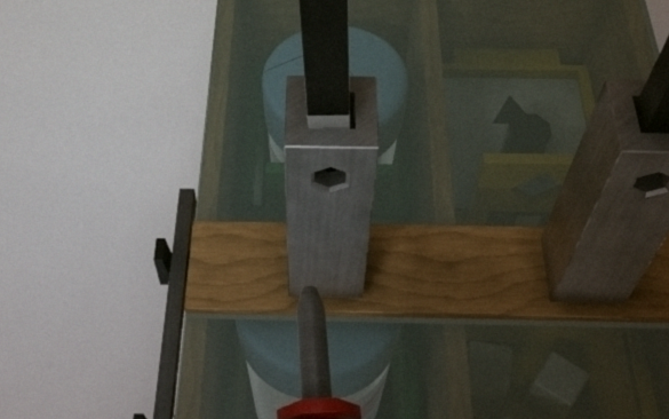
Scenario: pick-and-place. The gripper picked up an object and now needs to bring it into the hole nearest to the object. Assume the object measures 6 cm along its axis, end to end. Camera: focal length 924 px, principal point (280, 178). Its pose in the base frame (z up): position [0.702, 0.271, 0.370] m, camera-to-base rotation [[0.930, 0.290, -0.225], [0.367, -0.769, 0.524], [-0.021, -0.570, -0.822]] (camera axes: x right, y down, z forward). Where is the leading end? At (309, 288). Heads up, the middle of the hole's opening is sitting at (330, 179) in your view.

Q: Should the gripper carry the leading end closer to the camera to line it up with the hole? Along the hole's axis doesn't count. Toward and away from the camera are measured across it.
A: Yes
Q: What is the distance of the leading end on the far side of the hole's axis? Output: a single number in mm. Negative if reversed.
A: +5.8
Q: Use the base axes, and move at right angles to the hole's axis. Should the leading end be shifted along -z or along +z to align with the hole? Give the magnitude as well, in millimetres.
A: 5.8 mm +z
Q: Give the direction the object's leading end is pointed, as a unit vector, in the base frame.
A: [-0.41, 0.91, 0.01]
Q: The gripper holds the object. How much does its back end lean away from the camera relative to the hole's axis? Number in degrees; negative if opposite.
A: +1
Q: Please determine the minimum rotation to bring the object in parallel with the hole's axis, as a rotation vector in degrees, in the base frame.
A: [-1, 0, -5]
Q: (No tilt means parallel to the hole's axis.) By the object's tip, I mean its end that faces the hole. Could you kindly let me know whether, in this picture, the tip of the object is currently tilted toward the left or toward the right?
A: The tip is tilted toward the left.
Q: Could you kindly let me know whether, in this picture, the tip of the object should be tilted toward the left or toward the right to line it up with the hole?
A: The tip should be tilted toward the right.
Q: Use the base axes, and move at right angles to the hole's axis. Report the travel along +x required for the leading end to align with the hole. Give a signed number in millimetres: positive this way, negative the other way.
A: +4.0
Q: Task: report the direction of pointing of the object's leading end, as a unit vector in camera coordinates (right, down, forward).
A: [-0.05, -0.83, 0.56]
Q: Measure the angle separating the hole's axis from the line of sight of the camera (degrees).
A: 55
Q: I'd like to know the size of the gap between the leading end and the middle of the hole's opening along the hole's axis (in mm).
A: 24.0
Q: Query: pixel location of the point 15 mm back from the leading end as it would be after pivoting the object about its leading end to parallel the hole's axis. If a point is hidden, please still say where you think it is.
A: (307, 354)
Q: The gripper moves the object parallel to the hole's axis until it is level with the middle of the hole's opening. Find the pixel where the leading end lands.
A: (310, 194)
